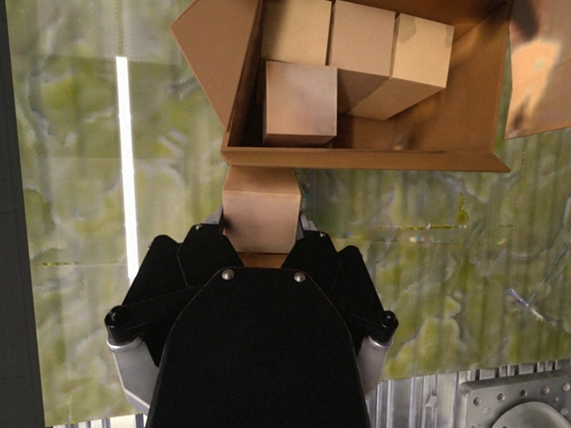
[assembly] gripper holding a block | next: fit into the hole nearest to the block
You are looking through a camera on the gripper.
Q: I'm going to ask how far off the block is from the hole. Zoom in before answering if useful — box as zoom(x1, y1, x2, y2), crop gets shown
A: zoom(190, 140, 340, 290)
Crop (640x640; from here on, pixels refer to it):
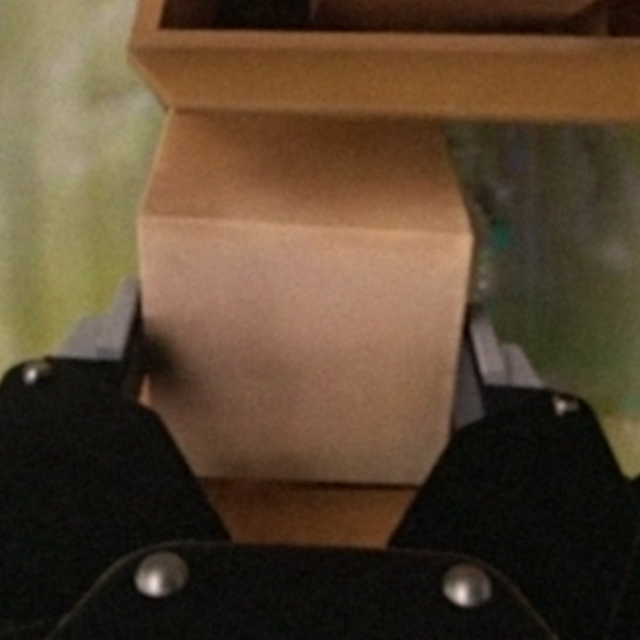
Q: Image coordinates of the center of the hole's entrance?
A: (301, 417)
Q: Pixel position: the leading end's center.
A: (300, 392)
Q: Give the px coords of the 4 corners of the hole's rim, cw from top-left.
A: (177, 356), (406, 360), (449, 490), (161, 492)
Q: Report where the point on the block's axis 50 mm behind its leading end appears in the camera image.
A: (311, 189)
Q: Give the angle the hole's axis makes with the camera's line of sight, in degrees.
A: 60 degrees
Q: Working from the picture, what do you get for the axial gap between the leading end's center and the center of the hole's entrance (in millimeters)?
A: 9.1 mm
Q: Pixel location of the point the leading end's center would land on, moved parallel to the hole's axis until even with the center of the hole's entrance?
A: (298, 427)
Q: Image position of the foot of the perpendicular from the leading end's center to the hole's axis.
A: (303, 382)
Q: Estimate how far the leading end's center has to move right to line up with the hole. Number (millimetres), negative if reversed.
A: +0.4
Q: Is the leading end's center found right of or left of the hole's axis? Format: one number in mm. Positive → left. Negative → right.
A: +0.4
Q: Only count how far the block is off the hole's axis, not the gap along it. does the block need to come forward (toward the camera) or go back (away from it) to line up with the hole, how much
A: back, 4.9 mm
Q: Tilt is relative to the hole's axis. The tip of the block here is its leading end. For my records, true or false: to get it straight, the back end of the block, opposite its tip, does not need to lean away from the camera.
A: False
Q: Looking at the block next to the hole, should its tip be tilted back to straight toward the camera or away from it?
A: Its tip should be tilted back toward the camera.
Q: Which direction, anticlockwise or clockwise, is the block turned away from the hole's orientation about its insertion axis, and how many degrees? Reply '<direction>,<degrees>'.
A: clockwise,3
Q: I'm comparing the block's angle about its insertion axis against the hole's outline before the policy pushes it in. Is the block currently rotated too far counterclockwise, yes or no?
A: No.
